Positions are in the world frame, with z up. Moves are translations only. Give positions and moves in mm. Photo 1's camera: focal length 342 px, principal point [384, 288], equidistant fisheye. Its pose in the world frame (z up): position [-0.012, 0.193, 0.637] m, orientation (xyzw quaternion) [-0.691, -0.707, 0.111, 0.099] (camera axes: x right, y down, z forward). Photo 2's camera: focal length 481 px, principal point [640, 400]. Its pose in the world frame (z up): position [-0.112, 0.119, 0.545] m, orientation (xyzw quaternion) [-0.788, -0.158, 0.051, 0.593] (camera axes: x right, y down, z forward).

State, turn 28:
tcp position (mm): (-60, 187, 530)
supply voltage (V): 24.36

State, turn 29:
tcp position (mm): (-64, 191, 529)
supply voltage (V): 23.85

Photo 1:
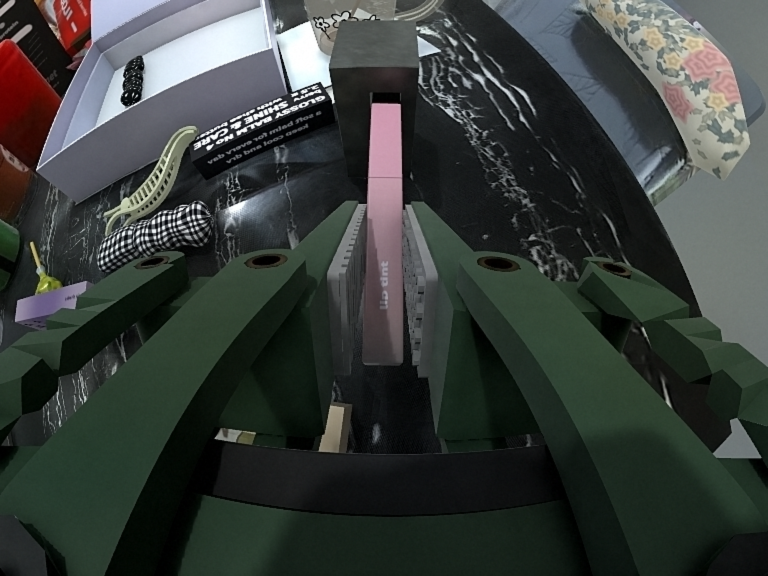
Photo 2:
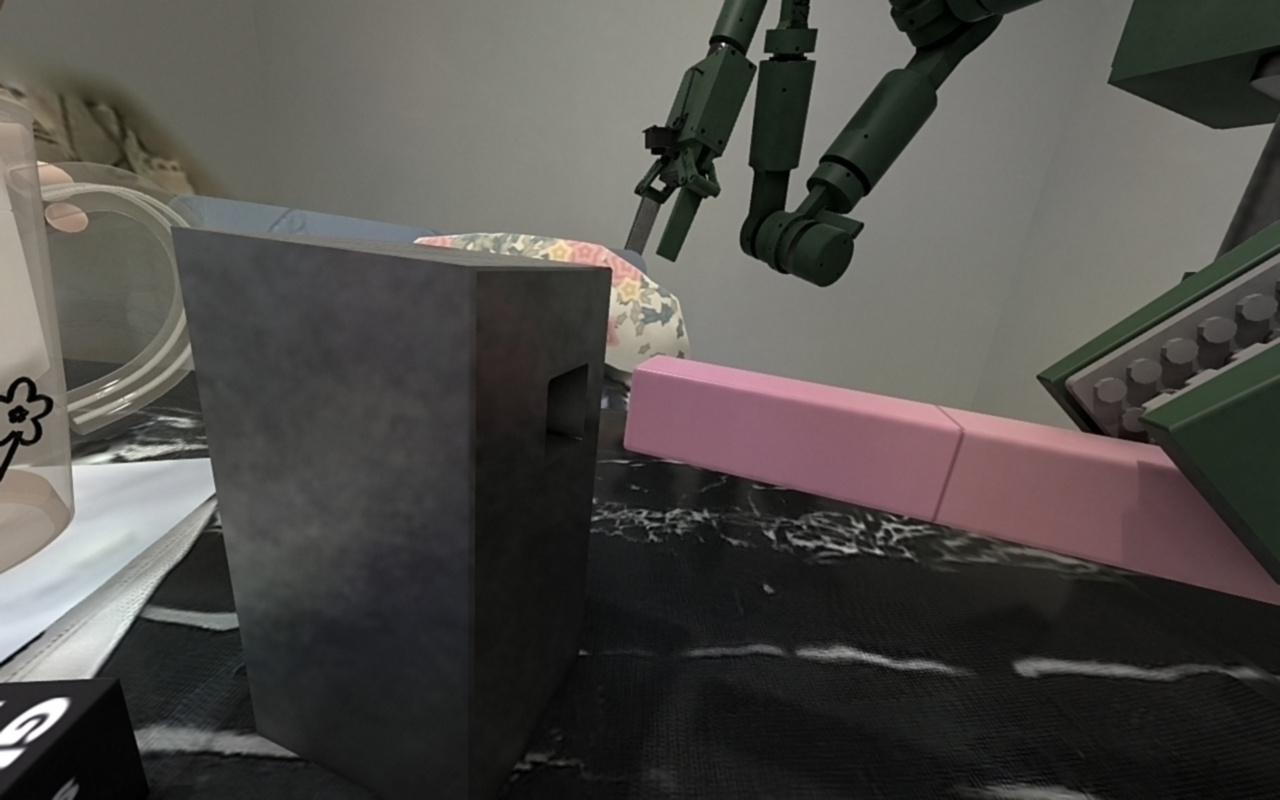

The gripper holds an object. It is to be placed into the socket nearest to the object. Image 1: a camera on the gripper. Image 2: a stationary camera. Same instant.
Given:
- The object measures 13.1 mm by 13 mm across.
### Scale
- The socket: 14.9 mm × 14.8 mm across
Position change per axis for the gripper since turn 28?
(-4, 4, -1)
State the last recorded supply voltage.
23.85 V
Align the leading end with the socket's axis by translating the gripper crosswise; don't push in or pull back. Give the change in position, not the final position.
(0, -1, -5)
